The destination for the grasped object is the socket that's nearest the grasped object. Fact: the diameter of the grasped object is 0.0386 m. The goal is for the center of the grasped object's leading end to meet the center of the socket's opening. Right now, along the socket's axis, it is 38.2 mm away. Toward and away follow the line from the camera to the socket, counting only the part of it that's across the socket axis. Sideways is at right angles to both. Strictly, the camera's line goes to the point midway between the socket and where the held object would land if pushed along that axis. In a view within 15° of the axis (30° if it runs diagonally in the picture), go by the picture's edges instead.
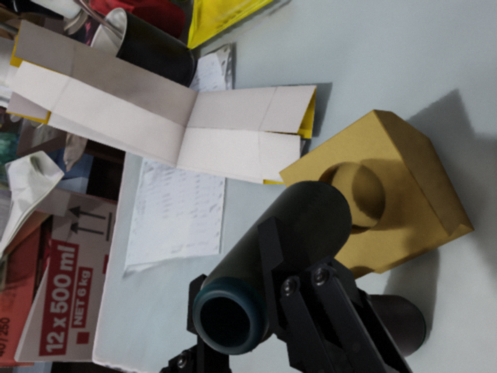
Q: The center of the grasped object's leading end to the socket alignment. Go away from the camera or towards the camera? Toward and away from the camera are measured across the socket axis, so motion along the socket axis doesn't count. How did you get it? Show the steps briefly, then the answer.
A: Leading end at (316, 214), socket at (348, 198)
Gap along the axis ≈ 38.2 mm
Pushed straight in, it lands at (343, 203)
Its miss has a component of 7.1 px away from the camera
Scale that way ≈ 1.67 px/mm
Offset = 7.1 / 1.67 = 4.3 mm
Answer: Towards
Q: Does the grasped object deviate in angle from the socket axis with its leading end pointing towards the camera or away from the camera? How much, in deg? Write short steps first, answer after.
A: Leading end at (316, 214)
50 mm back along its center line: (285, 250)
If it were straight, that would be at (266, 233)
The difference has a component of 10.8 px towards the camera
At about 2.12 px/mm, that's 10.8 / 2.12 = 5.1 mm
Its back end leans asin(5.1 / 50) = 6° that way, so its leading end points away from the camera
Answer: Away, 6°
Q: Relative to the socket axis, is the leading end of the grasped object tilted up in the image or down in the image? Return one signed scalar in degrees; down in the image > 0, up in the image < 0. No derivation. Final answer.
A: -10
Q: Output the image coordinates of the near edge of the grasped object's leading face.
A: (347, 201)
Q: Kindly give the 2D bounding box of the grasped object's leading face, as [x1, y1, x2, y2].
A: [283, 180, 350, 247]
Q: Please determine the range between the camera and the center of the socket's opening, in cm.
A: 26.5 cm
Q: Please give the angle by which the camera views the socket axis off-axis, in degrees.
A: 21°
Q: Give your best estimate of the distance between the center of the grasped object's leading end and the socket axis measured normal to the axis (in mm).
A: 4.6 mm
